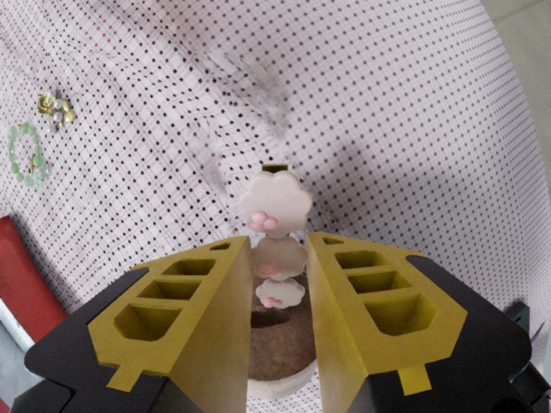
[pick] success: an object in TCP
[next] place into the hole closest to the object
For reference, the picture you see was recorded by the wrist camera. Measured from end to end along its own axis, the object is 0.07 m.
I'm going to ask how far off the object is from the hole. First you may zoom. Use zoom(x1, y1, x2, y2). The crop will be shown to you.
zoom(200, 190, 370, 360)
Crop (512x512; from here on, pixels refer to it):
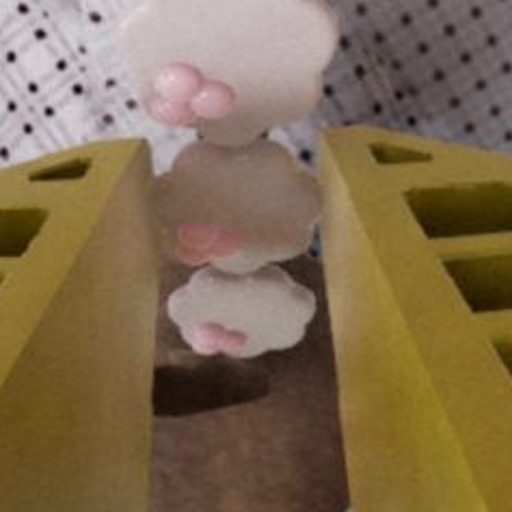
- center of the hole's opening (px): [193, 382]
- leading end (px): [244, 351]
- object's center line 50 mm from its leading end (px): [232, 107]
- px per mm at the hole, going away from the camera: 6.2
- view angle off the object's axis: 27°
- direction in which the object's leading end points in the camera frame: [0.04, 0.74, 0.67]
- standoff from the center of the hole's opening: 0.3 cm
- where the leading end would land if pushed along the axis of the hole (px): [244, 360]
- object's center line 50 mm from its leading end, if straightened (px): [234, 106]
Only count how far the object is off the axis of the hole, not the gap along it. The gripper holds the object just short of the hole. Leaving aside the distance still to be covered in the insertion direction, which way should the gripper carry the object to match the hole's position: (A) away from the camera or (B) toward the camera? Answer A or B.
B
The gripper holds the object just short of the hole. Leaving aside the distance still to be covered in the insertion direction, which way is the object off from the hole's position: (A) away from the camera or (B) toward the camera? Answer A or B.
A
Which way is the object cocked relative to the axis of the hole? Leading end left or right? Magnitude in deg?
0°
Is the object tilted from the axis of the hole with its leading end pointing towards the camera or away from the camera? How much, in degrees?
0°
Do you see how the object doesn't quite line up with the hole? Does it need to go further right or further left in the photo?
It needs to go further left.
